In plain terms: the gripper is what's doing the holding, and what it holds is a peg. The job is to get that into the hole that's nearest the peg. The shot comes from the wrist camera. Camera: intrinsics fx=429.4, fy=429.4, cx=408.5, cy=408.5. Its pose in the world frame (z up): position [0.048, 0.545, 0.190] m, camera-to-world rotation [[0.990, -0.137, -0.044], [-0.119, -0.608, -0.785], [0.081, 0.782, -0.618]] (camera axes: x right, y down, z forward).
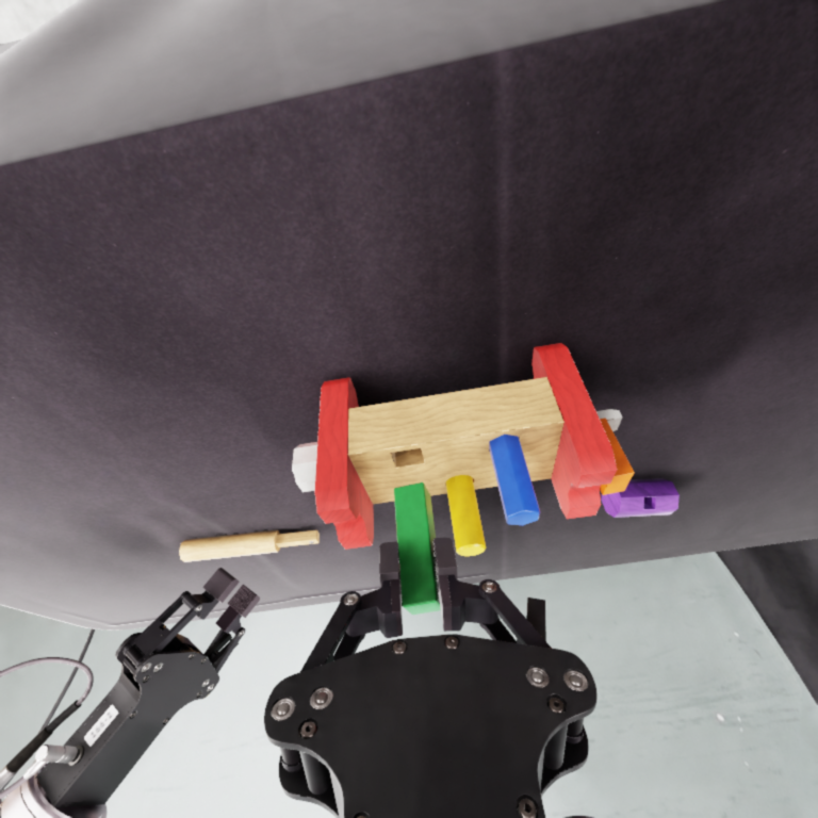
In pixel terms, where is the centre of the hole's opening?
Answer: [408, 458]
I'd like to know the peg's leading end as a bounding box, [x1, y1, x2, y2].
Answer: [393, 480, 430, 500]
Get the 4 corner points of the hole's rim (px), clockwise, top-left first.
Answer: [390, 453], [421, 448], [424, 463], [396, 468]
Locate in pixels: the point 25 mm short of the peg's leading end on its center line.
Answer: [417, 540]
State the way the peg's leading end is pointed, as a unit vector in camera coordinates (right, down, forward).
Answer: [-0.08, -0.77, 0.63]
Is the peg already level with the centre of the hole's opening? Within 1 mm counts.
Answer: no
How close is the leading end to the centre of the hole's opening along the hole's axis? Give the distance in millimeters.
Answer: 20.0 mm
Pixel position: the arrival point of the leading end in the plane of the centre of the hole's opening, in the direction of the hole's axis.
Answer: [409, 456]
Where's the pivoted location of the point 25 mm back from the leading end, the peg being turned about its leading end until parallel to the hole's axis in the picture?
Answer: [417, 540]
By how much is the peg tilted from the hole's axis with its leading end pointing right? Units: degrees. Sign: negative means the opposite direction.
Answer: 0.0
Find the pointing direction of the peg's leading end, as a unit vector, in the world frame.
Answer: [0.00, -0.01, -1.00]
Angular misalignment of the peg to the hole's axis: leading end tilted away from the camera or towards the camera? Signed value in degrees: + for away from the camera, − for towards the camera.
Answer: 0.7
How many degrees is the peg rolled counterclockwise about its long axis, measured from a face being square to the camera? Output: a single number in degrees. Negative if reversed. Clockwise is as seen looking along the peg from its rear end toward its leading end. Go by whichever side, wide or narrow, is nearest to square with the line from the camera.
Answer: 12.7
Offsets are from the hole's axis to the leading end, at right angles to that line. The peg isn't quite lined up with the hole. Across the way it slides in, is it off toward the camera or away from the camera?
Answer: toward
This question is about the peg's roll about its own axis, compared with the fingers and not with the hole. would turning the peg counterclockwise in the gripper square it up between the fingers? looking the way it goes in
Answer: no
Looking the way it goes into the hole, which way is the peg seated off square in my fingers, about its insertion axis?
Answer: Counterclockwise
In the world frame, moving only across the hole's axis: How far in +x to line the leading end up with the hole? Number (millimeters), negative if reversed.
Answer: -0.7
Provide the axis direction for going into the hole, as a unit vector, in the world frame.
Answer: [0.00, 0.00, -1.00]
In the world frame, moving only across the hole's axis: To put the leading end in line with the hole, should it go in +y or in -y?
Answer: -y
